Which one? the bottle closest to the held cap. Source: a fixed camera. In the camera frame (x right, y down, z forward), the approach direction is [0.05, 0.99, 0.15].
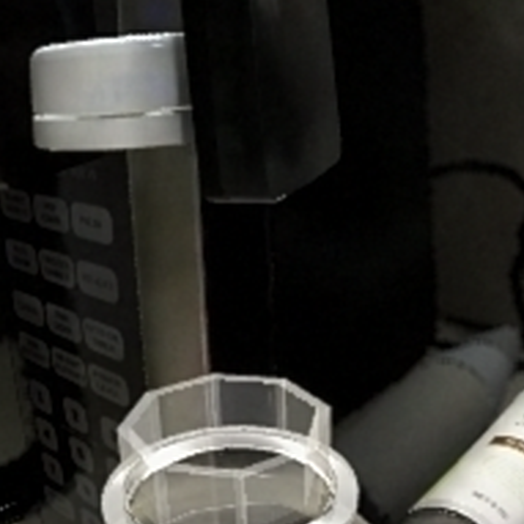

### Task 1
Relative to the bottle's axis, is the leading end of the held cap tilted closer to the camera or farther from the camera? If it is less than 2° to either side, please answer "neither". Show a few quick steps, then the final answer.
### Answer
If it were straight, the held cap would be seen about 81° from end-on
It's seen about 85° from end-on
Its tail end leans 85 - 81 = 4° farther from the camera, so its leading end points closer to the camera
Final answer: Closer

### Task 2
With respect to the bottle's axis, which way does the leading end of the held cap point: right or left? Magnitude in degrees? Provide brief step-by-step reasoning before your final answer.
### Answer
Leading end at [154, 136]
10 mm back along its center line: [147, 51]
If it were straight, that would be at [149, 51]
The difference has a component of 2.1 px left
At about 8.48 px/mm, that's 2.1 / 8.48 = 0.2 mm
Its tail end leans asin(0.2 / 10) = 1° that way, so its leading end points right
Final answer: 1° right

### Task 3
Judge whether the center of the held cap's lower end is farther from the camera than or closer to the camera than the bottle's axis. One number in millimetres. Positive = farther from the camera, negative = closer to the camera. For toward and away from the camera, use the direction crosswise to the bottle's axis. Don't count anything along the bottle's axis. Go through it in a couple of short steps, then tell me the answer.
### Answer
Leading end at [154, 136], bottle at [224, 418]
Gap along the axis ≈ 28.5 mm
Pushed straight on, it lands at [171, 355]
Its miss has a component of 66.6 px farther from the camera
Scale that way ≈ 3.89 px/mm
Offset = 66.6 / 3.89 = 17.1 mm
Final answer: 17.1

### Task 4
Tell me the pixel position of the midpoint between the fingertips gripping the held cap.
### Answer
[149, 181]

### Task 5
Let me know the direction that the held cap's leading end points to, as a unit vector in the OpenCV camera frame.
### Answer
[0.08, 0.99, 0.09]
